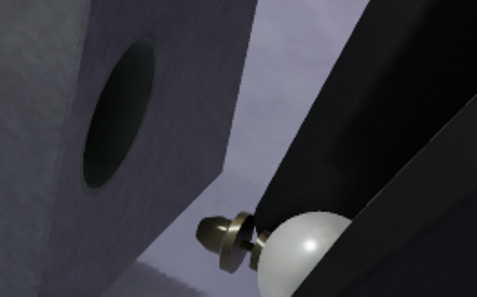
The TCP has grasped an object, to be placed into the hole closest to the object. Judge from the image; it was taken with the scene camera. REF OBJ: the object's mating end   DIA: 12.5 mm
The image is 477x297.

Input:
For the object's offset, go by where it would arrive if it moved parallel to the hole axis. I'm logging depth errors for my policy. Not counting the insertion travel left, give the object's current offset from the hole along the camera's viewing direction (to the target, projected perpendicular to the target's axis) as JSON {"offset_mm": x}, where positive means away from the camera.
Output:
{"offset_mm": 5.0}

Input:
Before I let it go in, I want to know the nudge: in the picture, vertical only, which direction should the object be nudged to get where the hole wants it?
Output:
Up

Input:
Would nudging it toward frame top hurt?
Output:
No

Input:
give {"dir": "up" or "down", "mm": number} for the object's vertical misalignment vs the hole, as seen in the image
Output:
{"dir": "down", "mm": 8.3}
